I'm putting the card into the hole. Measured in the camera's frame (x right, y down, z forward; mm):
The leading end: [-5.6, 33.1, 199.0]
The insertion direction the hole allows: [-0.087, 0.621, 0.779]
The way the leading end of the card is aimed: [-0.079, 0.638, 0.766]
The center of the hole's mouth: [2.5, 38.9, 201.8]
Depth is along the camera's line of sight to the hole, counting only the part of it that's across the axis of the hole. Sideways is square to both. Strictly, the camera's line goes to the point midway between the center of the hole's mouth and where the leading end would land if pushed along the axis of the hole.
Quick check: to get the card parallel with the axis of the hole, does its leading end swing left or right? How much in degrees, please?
left, 1°

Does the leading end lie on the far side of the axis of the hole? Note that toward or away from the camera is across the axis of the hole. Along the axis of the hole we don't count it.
yes

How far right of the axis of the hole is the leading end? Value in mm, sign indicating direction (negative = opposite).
-9

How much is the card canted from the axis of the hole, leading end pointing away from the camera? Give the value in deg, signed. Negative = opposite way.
-1
